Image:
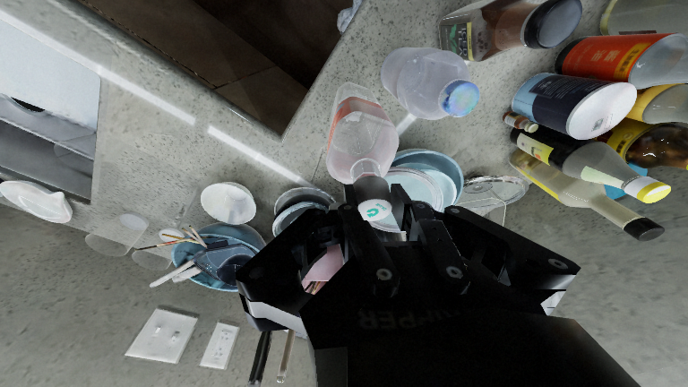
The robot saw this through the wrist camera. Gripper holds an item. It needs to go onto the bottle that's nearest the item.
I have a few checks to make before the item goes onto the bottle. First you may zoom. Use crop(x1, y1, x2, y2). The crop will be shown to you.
crop(330, 120, 430, 220)
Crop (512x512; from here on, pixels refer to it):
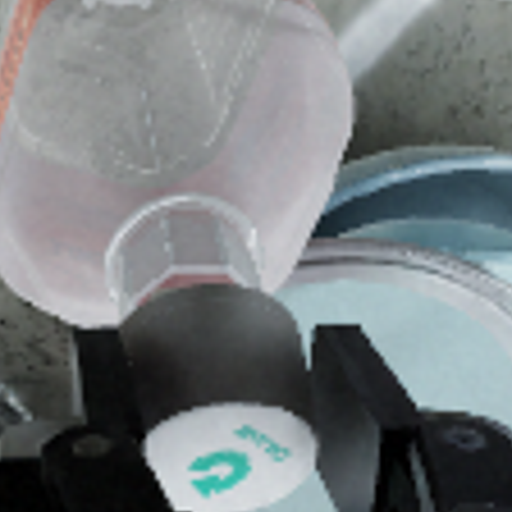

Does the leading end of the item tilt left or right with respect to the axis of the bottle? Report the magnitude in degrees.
2° right

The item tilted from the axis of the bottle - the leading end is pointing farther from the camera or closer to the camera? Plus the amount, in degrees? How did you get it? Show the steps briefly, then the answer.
Leading end at [202, 352]
20 mm back along its center line: [217, 447]
If it were straight, that would be at [218, 427]
The difference has a component of 22.3 px farther from the camera
At about 4.99 px/mm, that's 22.3 / 4.99 = 4.5 mm
Its tail end leans asin(4.5 / 20) = 13° that way, so its leading end points closer to the camera
Final answer: 13° closer

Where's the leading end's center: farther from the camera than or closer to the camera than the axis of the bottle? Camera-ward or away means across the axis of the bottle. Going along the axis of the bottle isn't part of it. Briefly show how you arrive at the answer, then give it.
Leading end at [202, 352], bottle at [194, 326]
Gap along the axis ≈ 20.1 mm
Pushed straight on, it lands at [189, 290]
Its miss has a component of 37.0 px closer to the camera
Scale that way ≈ 4.53 px/mm
Offset = 37.0 / 4.53 = 8.2 mm
Final answer: closer

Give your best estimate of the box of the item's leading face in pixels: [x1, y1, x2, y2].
[105, 281, 300, 414]

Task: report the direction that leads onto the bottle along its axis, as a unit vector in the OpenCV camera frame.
[-0.02, -0.59, 0.81]

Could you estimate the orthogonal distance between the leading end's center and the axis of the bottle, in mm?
8.2
